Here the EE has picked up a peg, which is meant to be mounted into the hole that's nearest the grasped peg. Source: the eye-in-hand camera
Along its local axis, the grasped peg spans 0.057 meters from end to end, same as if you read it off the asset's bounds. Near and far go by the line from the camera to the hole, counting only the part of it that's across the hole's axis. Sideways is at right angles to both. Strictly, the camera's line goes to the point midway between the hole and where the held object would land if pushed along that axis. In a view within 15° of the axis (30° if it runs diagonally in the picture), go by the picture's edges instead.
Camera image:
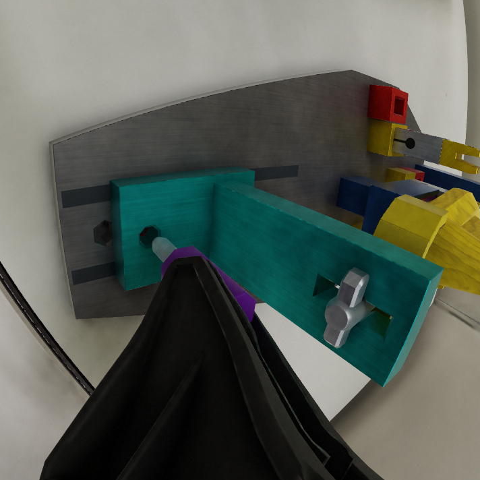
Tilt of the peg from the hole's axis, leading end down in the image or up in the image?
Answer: Up
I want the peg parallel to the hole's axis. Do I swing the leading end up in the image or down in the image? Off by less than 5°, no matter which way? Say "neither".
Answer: neither
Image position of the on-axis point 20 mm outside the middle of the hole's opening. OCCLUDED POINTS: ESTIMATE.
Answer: [170, 253]
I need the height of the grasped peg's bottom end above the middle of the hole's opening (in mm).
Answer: 12.3 mm
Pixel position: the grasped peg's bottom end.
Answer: [157, 242]
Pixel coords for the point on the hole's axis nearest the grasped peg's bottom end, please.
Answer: [161, 246]
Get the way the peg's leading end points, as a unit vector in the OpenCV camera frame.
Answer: [-0.49, -0.41, 0.77]
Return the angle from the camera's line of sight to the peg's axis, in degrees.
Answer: 35°
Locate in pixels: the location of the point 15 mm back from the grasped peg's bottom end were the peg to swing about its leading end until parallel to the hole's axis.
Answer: [173, 256]
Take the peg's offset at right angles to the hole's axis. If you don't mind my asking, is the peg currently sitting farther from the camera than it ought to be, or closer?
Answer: closer
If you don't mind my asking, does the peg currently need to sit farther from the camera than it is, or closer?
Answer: farther
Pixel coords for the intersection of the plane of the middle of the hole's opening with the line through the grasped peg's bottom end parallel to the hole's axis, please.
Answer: [145, 232]
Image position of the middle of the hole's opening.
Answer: [150, 236]
